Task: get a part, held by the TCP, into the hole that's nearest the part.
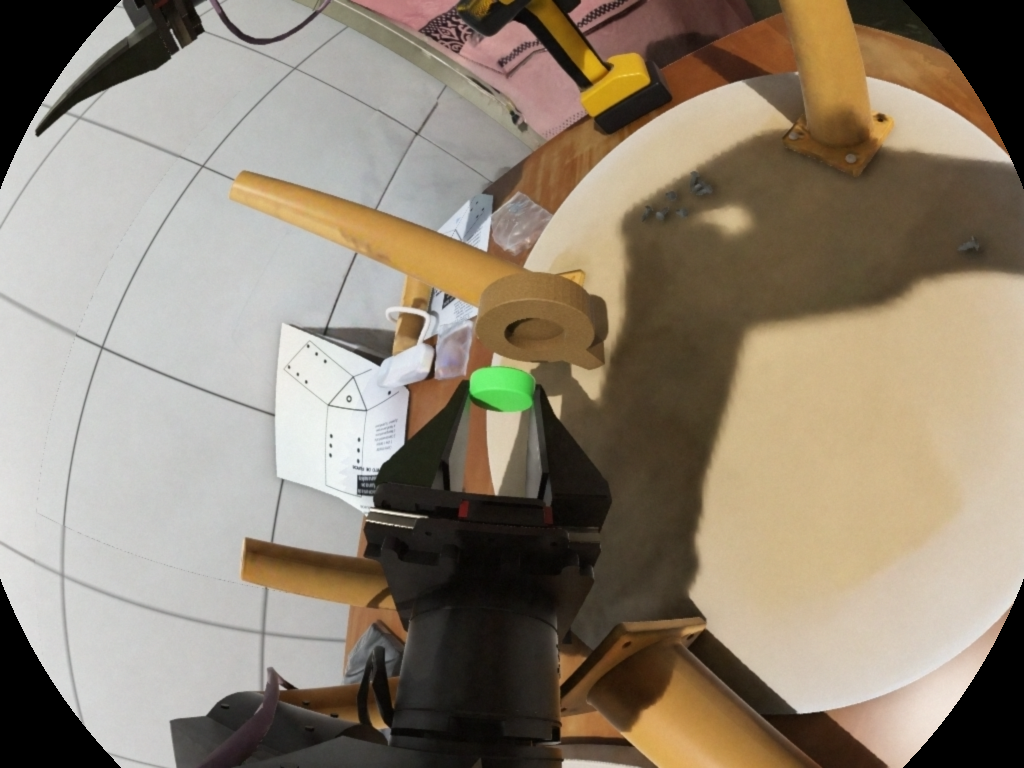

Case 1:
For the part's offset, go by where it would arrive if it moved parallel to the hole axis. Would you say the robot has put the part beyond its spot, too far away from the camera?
No
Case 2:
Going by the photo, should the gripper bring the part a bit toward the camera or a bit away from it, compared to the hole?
A bit away from the camera, 5 mm.
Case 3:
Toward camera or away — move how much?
5 mm away from the camera.
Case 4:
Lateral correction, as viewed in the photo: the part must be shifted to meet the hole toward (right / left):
Right
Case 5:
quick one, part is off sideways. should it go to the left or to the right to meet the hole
to the right
